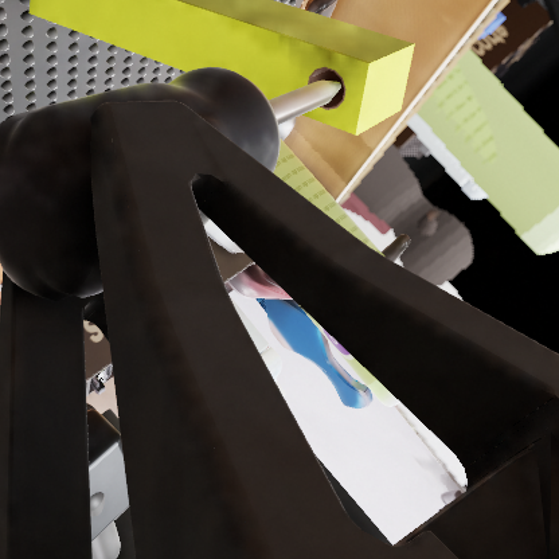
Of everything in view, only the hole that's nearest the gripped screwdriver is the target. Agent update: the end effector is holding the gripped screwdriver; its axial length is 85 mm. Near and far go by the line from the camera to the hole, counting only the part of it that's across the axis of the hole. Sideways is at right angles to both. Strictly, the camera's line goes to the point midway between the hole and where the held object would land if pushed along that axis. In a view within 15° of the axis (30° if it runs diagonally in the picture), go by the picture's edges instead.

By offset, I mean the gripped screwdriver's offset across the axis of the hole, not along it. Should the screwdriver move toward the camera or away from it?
away
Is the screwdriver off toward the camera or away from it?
toward
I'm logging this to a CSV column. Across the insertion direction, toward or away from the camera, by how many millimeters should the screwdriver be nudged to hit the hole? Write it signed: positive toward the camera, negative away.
-4.1
